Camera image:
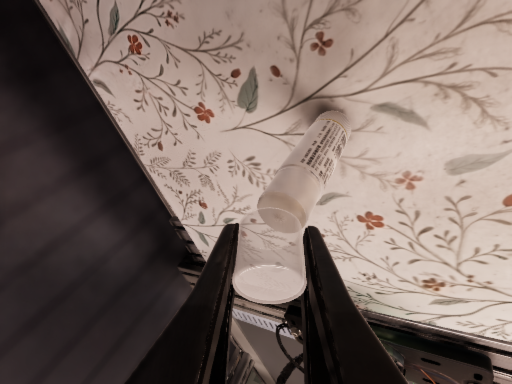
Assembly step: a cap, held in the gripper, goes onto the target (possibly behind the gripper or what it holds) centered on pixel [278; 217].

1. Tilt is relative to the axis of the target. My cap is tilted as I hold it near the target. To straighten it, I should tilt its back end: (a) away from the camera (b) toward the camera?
a
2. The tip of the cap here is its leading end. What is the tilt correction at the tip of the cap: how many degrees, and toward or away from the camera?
9.1° toward the camera
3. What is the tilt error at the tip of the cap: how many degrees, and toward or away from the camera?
9.1° away from the camera
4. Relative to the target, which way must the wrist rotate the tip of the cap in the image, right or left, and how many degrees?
Right, 22.4 degrees
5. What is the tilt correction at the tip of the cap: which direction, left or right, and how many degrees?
Right, 22.4°
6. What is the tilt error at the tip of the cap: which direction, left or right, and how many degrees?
Left, 22.4°
